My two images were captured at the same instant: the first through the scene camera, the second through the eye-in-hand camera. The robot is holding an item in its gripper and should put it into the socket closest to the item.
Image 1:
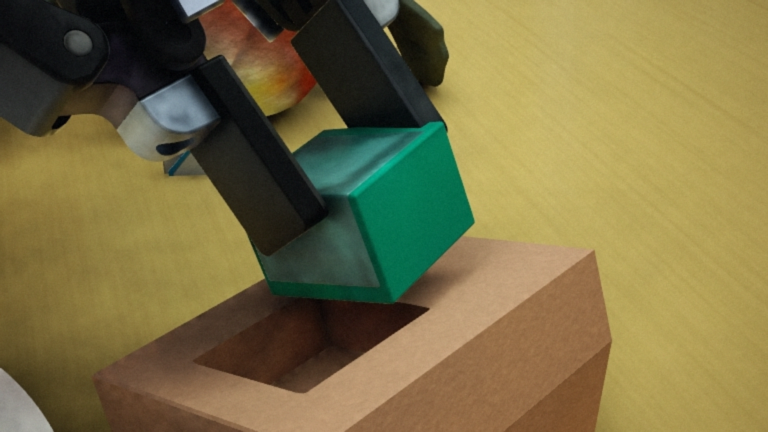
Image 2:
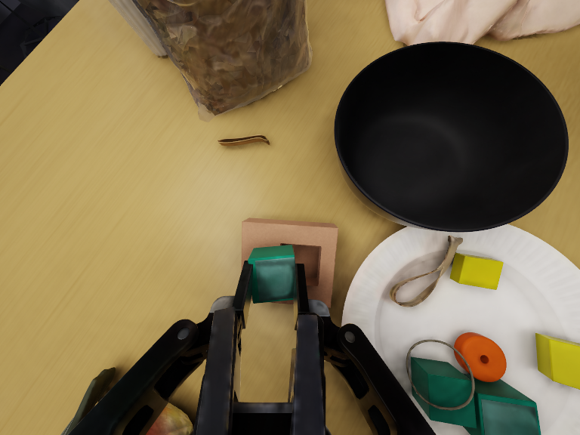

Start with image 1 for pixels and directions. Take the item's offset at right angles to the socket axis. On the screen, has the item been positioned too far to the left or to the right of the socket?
It has been positioned too far to the right.
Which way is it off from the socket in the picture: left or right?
Right
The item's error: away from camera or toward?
Away from the camera.
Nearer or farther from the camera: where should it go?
nearer
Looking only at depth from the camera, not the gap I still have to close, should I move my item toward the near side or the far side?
Toward the near side.
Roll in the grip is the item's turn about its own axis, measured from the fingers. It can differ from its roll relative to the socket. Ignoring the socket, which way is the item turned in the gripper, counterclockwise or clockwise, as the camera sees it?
It's turned counterclockwise in the gripper.
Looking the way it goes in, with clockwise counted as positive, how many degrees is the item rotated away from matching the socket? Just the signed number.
-7.4
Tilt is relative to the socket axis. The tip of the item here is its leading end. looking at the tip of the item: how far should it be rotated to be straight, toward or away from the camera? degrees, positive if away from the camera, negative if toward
-4.1°
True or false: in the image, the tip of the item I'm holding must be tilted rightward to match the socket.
False
